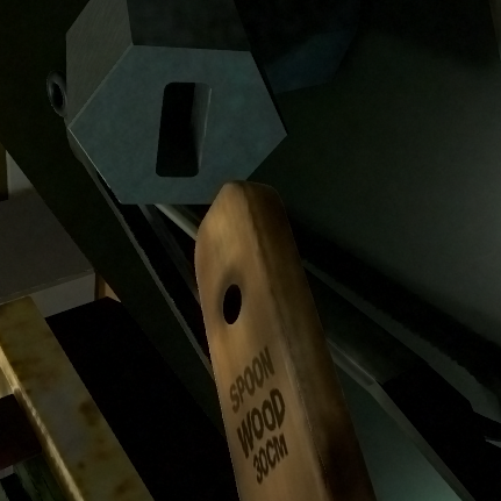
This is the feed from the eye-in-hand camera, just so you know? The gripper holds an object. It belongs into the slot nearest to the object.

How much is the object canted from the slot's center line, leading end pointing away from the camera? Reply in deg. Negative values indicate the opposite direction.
-7
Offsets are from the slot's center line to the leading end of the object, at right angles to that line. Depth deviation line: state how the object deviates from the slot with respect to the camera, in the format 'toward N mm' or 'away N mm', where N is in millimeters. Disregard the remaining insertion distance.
toward 5 mm
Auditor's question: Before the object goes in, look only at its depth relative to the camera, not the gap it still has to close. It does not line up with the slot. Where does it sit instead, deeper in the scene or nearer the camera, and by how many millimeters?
Nearer the camera, 5 mm
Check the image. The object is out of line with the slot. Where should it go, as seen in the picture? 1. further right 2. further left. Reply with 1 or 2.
2
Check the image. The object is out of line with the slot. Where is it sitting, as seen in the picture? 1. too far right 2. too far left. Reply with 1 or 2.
1
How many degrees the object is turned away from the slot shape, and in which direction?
15° clockwise
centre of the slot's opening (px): (182, 131)
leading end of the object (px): (228, 202)
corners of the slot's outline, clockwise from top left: (164, 81), (212, 83), (199, 177), (154, 177)
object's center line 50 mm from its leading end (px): (299, 483)
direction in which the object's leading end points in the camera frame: [-0.23, -0.72, 0.65]
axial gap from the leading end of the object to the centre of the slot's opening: 30 mm
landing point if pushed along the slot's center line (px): (204, 106)
